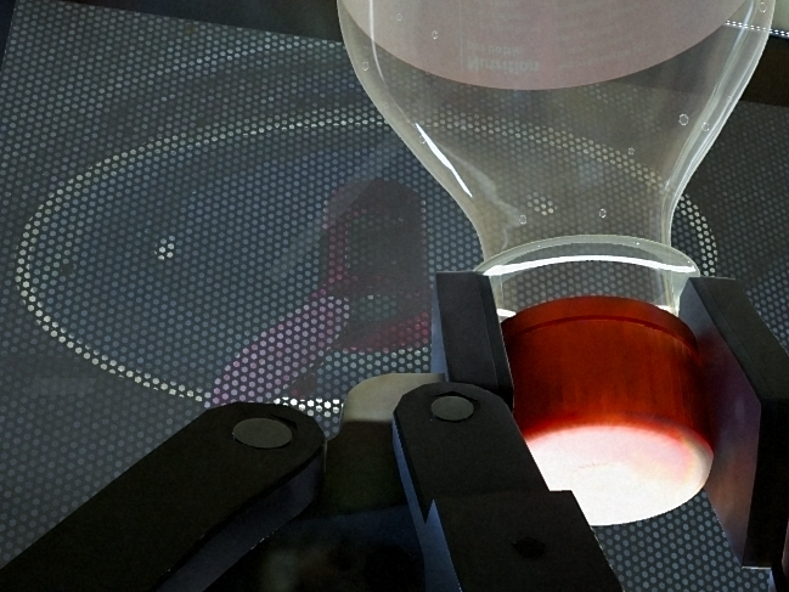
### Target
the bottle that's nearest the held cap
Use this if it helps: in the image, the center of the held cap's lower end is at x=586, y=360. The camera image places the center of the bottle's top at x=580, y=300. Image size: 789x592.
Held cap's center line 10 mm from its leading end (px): x=593, y=427
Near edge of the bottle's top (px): x=575, y=246
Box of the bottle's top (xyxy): [460, 245, 702, 346]
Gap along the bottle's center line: 9 mm
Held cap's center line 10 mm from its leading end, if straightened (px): x=593, y=434
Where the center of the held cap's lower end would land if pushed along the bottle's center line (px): x=580, y=299
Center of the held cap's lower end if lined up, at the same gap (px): x=586, y=361
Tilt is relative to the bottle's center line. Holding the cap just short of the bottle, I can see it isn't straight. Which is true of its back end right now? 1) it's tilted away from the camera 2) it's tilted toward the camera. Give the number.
2
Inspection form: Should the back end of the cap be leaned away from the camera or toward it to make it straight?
The back end should be leaned 11° away from the camera.
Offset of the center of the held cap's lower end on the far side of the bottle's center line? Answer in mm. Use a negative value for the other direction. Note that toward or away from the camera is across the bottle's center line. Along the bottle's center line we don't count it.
0
